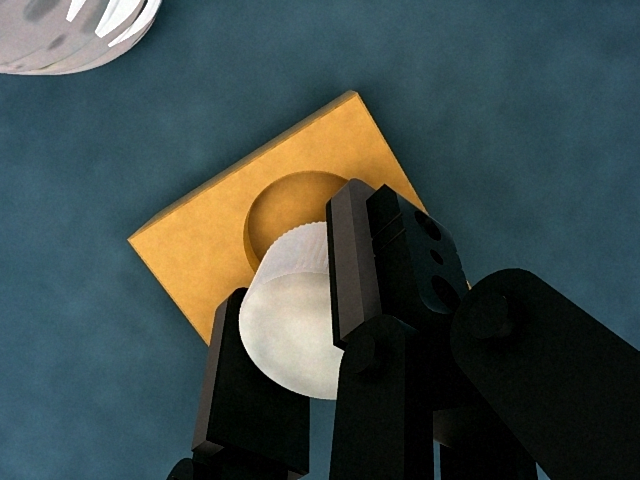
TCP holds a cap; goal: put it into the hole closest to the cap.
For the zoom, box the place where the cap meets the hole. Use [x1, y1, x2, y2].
[160, 80, 450, 370]
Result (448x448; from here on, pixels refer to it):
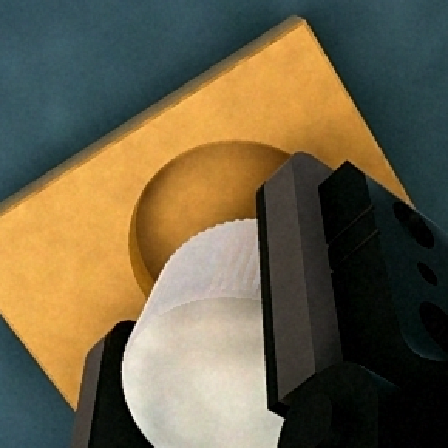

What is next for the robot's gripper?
Swing the cap's tail end 12° right and 14° closer to the camera, pivoting on its leading end. Move the cap 4.8 mm left and 2.0 mm closer to the camera. Then push it straight in.
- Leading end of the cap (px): (268, 320)
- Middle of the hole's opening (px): (235, 245)
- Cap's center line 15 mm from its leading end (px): (248, 389)
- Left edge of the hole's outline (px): (128, 249)
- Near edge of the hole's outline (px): (230, 139)
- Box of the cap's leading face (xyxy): [156, 216, 387, 410]
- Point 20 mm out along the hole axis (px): (234, 283)
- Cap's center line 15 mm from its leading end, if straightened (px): (273, 365)
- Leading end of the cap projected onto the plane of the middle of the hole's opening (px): (263, 255)
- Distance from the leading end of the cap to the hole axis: 5.2 mm
